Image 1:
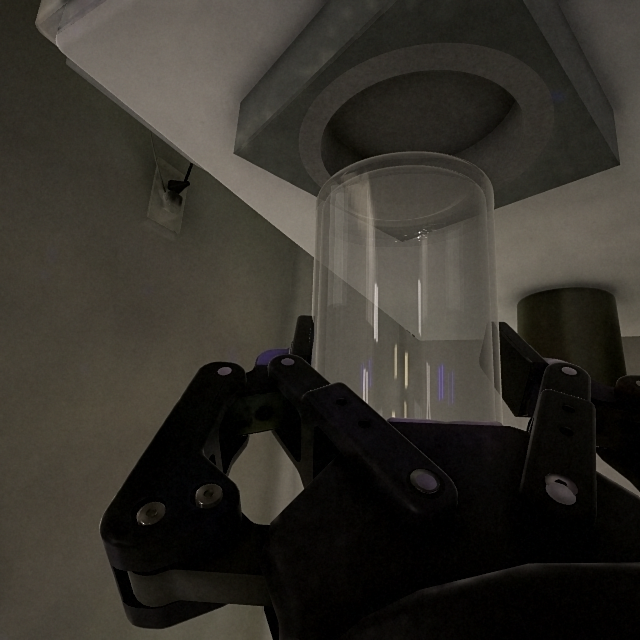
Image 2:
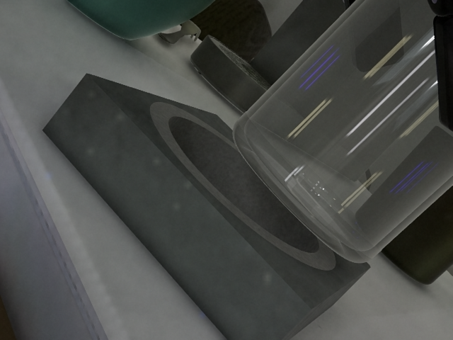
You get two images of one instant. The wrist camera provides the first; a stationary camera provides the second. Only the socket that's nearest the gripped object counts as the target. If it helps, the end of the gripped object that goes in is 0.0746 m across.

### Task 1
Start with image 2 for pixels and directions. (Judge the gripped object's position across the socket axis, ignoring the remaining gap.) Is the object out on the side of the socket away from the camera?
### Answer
Yes

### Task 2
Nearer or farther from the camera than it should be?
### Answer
farther

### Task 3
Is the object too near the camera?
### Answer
No

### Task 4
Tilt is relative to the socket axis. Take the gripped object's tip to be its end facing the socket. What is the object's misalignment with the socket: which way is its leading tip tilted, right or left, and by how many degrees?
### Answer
Left, 3 degrees

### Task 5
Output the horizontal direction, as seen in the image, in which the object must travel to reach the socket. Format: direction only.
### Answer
left

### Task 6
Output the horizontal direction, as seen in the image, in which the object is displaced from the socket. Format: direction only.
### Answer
right

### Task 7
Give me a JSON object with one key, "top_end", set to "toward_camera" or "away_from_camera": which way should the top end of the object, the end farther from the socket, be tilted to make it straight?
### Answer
{"top_end": "toward_camera"}
